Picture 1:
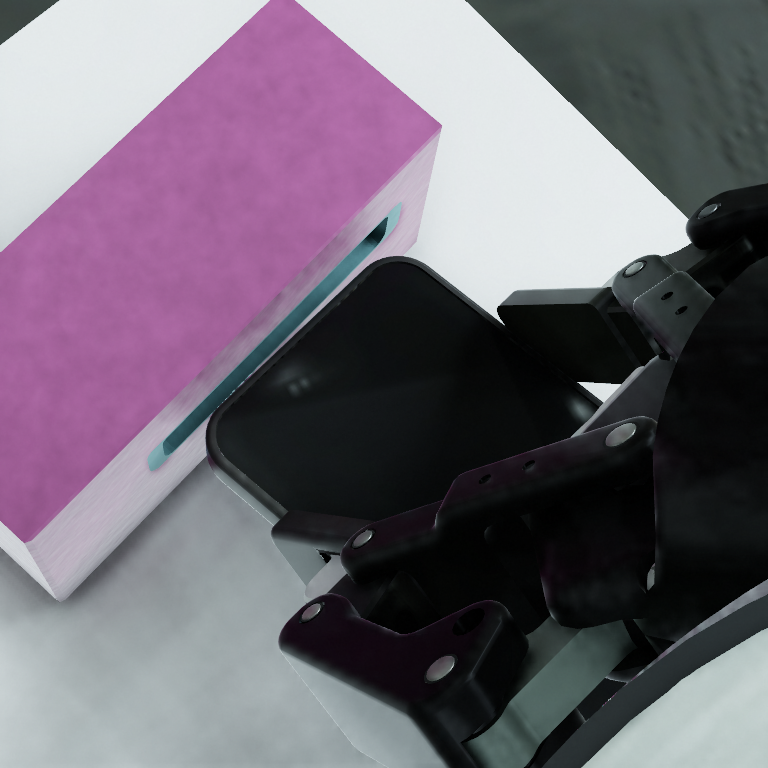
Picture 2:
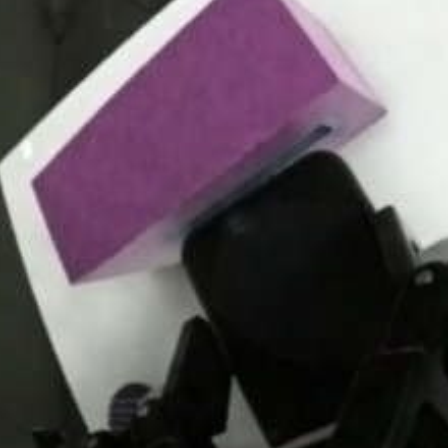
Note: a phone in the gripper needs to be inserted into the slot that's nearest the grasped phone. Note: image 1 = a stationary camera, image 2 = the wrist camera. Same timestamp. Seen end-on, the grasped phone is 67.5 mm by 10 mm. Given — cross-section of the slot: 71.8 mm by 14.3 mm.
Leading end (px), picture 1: [292, 343]
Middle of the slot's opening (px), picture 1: [277, 336]
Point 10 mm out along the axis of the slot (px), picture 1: [311, 365]
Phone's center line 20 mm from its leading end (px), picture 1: [361, 399]
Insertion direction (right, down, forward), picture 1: [-0.74, -0.65, 0.15]
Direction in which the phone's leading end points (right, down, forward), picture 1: [-0.75, -0.61, 0.26]
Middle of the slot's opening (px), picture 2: [247, 186]
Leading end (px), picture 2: [251, 195]
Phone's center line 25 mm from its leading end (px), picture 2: [284, 258]
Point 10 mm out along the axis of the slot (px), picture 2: [261, 210]
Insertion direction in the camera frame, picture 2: [-0.48, -0.81, 0.33]
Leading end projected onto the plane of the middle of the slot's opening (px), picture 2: [246, 185]
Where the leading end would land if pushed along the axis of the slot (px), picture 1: [279, 331]

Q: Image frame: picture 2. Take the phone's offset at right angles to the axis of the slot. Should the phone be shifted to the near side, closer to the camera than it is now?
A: No

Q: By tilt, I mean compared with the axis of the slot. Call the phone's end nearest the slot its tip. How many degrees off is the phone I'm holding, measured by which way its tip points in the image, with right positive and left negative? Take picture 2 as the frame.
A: 2.3°

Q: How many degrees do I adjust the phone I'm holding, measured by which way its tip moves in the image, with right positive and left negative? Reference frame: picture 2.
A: -2.3°

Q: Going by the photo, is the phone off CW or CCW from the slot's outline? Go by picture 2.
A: It's off 7.4° CW.

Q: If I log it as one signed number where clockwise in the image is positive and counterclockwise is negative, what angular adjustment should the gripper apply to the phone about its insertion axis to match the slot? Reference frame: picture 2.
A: -7.4°

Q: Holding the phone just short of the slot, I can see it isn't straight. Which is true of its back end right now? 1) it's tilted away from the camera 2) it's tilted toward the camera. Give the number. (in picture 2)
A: 2

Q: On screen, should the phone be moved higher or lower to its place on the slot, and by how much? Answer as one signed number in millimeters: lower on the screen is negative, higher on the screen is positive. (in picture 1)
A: -1.0 mm

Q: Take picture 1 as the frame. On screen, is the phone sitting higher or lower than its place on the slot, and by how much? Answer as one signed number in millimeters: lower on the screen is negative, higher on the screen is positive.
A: +1.0 mm

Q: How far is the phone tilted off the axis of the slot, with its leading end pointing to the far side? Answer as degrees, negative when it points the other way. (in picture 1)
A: 6.5

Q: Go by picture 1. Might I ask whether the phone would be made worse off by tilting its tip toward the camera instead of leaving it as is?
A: No
